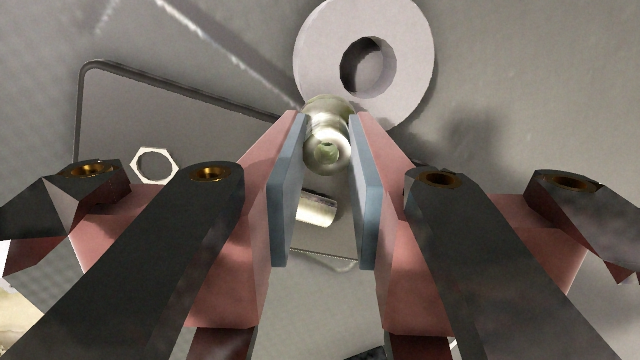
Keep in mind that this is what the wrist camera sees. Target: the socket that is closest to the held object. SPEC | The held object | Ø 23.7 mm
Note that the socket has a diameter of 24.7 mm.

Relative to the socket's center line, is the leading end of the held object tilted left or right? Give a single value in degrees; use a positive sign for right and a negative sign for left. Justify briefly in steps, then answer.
Leading end at (327, 124)
20 mm back along its center line: (327, 144)
If it were straight, that would be at (339, 140)
The difference has a component of 11.5 px left
At about 2.91 px/mm, that's 11.5 / 2.91 = 4.0 mm
Its rear end leans asin(4.0 / 20) = 12° that way, so its leading end points right
Answer: 12
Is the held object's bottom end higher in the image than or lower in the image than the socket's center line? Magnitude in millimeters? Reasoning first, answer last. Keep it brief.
Leading end at (327, 124), socket at (368, 68)
Gap along the axis ≈ 13.8 mm
Pushed straight in, it lands at (321, 115)
Its miss has a component of 45.1 px down in the image
Scale that way ≈ 2.4 px/mm
Offset = 45.1 / 2.4 = 18.8 mm
Answer: Lower, 18.8 mm
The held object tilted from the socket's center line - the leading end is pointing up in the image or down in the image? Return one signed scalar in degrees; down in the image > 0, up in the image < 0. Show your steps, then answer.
Leading end at (327, 124)
20 mm back along its center line: (327, 144)
If it were straight, that would be at (339, 140)
The difference has a component of 3.6 px down in the image
At about 2.82 px/mm, that's 3.6 / 2.82 = 1.3 mm
Its rear end leans asin(1.3 / 20) = 4° that way, so its leading end points up in the image
Answer: -4
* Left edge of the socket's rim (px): (339, 69)
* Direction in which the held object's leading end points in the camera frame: [0.03, -0.50, 0.86]
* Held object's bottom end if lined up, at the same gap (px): (379, 73)
